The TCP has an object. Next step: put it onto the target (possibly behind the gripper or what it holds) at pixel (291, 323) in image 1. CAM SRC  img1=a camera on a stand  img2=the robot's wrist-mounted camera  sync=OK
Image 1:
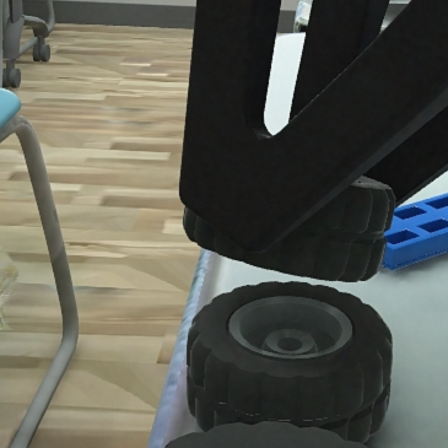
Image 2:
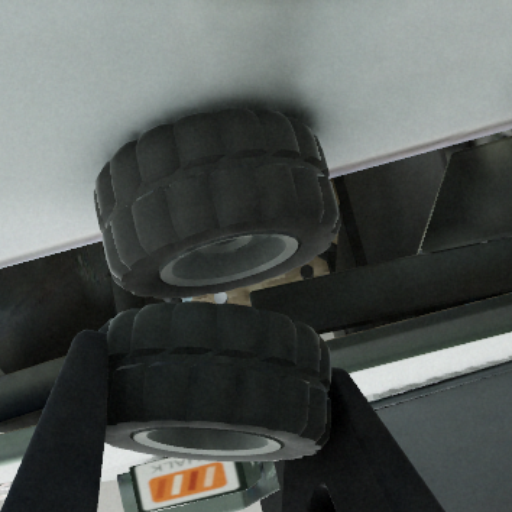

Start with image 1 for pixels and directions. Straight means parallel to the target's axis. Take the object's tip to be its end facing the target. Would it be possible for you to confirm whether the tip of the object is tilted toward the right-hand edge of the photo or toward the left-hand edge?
It is tilted toward the left-hand edge.
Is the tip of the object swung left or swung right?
It's swung left.
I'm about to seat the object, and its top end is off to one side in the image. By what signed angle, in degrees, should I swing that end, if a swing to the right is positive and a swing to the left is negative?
-10°
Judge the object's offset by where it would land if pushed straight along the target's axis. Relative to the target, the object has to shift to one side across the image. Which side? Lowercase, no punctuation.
right
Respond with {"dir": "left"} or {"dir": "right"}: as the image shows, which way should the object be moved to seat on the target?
{"dir": "right"}
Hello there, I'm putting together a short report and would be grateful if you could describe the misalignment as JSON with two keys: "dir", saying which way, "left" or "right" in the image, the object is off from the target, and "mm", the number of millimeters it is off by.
{"dir": "left", "mm": 2}
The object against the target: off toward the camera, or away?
away
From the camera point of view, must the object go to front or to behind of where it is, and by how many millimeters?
To front, 5 mm
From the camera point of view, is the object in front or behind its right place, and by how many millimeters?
Behind, 5 mm
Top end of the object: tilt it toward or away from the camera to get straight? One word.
toward
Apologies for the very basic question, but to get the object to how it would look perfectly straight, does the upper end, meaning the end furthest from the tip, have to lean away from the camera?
No
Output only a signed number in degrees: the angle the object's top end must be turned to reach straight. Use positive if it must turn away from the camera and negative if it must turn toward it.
-15
